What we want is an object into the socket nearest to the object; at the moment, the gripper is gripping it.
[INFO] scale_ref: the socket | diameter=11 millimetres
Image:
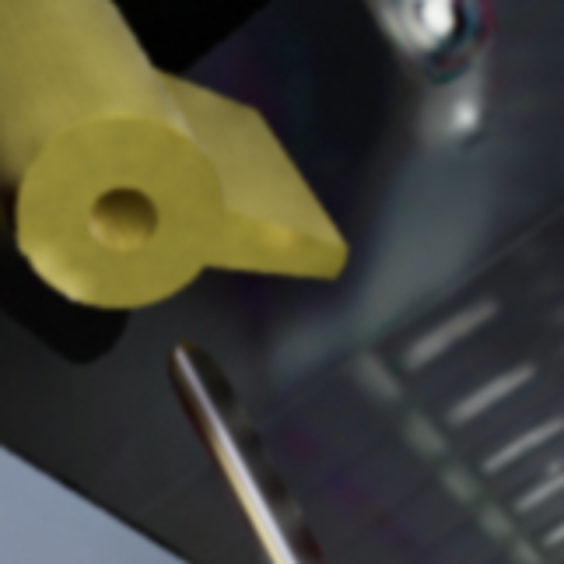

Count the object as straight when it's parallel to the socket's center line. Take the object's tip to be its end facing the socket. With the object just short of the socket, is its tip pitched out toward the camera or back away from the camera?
Out toward the camera
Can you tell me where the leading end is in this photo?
(182, 350)
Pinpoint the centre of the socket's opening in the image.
(124, 219)
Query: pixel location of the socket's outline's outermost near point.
(108, 190)
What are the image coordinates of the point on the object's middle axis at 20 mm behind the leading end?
(235, 449)
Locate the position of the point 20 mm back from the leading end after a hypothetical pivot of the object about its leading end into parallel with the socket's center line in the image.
(228, 439)
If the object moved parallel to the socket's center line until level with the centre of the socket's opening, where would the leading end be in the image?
(118, 228)
